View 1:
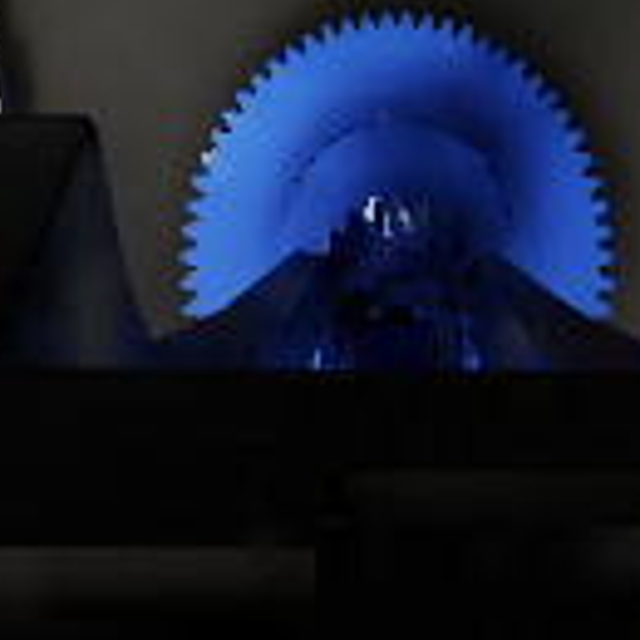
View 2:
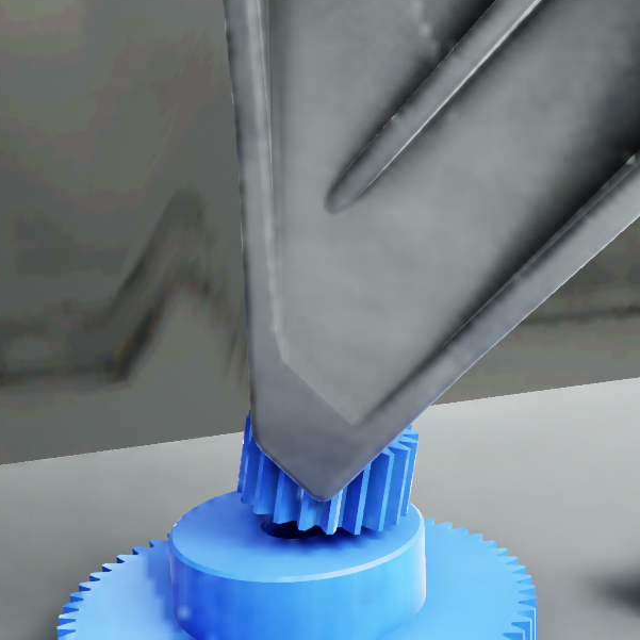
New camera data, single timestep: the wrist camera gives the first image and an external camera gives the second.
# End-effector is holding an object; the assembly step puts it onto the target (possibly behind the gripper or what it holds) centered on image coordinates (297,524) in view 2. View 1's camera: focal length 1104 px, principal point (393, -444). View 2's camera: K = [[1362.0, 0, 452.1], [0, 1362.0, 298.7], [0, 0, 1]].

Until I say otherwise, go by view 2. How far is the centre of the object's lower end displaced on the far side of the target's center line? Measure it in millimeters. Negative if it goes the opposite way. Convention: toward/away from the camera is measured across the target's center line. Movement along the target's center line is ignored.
-1.1
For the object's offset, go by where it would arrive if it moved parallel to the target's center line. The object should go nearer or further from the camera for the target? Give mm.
Further, 1.1 mm.
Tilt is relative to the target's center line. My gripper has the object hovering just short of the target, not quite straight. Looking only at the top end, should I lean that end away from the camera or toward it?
Away from the camera.
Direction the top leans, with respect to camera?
Toward the camera.
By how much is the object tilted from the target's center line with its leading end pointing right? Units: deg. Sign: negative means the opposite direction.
-10
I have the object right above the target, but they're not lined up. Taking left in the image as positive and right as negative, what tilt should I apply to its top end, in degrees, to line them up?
10°
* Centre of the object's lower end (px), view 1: (394, 288)
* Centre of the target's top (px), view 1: (396, 252)
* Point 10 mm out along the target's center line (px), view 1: (396, 262)
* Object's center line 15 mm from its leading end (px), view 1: (395, 333)
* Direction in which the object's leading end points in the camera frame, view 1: [-0.01, 0.28, 0.96]
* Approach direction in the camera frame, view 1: [0.00, 0.45, 0.89]
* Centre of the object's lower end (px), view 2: (323, 498)
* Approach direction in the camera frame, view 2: [0.02, 0.97, 0.23]
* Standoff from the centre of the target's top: 3.9 mm
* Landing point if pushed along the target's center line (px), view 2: (324, 525)
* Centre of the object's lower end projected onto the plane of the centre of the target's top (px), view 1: (394, 284)
